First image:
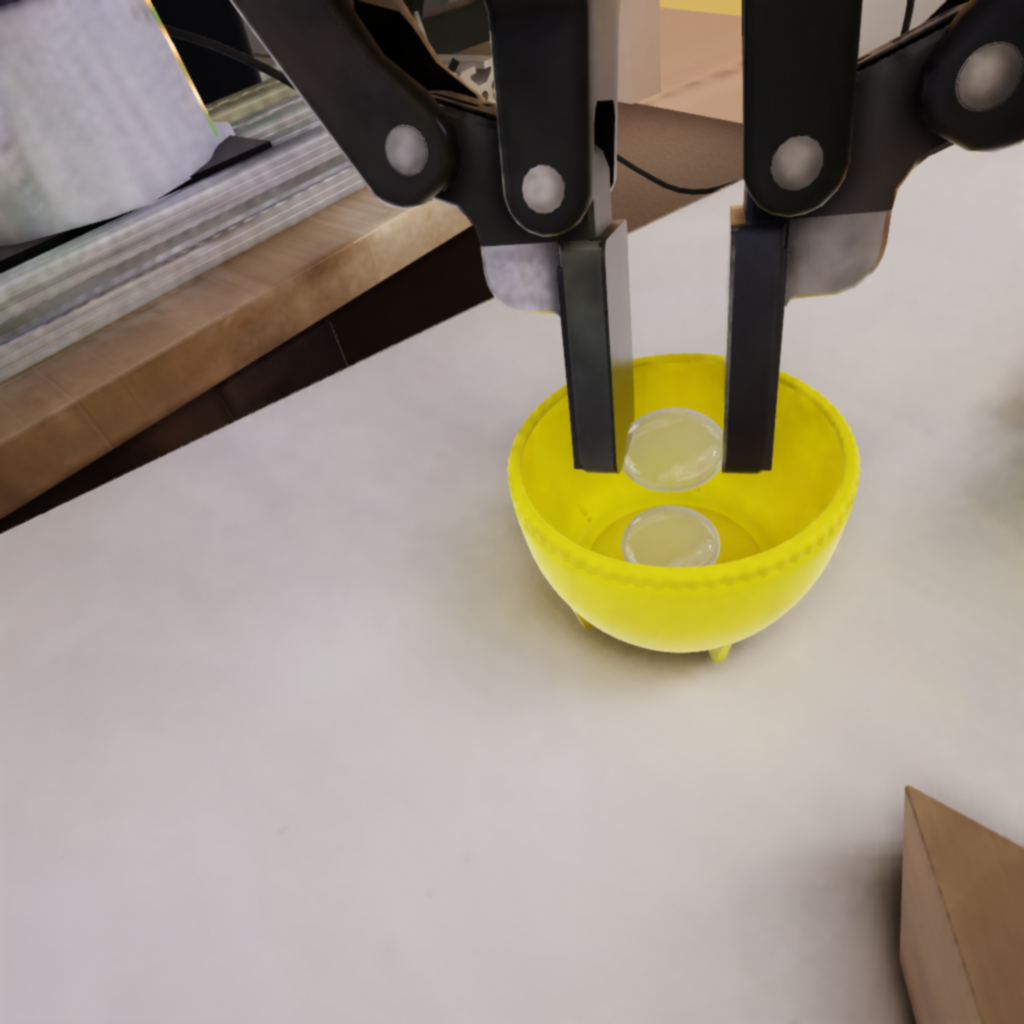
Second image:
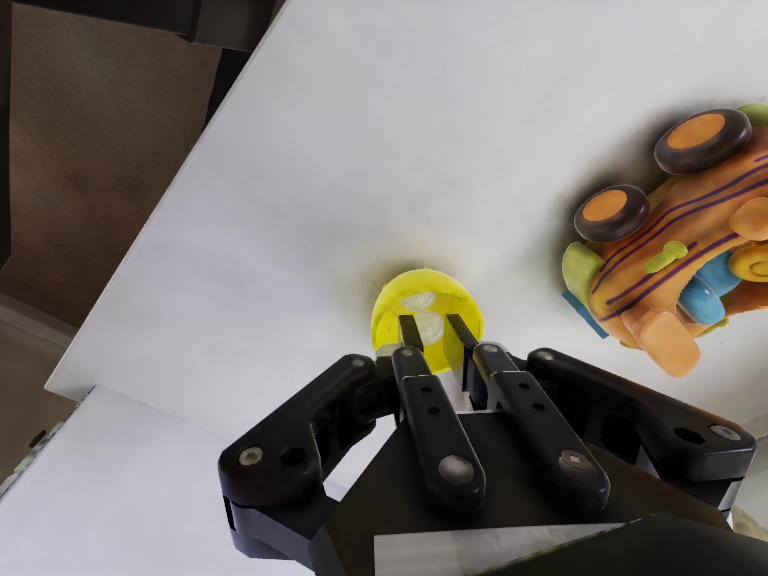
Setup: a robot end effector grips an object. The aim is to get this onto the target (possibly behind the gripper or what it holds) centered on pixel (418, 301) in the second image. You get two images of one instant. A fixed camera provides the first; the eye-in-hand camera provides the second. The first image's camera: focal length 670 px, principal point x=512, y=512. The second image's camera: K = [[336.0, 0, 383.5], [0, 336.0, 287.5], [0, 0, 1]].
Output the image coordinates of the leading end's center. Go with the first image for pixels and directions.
x=671, y=459
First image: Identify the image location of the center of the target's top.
x=669, y=526
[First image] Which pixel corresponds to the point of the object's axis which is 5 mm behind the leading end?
x=670, y=438
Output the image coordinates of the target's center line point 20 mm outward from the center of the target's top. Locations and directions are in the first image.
x=668, y=452
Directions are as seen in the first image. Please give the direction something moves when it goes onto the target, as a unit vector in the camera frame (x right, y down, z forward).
[0.17, 0.69, 0.70]
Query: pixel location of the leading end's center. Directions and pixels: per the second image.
x=425, y=325
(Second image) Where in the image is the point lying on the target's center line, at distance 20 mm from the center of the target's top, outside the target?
x=424, y=323
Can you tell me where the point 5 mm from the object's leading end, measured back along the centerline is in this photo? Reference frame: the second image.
x=427, y=331
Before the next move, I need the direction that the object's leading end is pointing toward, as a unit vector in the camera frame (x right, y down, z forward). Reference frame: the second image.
[-0.06, -0.51, 0.86]
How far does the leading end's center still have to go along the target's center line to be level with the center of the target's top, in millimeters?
19.5 mm
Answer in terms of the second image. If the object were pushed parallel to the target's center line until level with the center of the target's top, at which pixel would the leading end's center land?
x=419, y=303
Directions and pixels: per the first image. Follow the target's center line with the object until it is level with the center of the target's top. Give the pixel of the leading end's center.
x=671, y=532
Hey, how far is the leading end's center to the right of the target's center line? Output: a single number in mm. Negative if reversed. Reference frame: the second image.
0.1
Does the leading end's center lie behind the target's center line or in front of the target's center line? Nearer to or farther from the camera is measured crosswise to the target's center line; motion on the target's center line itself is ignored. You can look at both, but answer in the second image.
Behind
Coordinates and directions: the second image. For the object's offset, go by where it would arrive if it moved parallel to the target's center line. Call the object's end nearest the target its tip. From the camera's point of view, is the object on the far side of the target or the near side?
The far side
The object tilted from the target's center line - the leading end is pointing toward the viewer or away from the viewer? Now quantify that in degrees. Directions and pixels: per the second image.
1° away
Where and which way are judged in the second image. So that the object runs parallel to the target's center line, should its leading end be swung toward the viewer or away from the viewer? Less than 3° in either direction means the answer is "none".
none
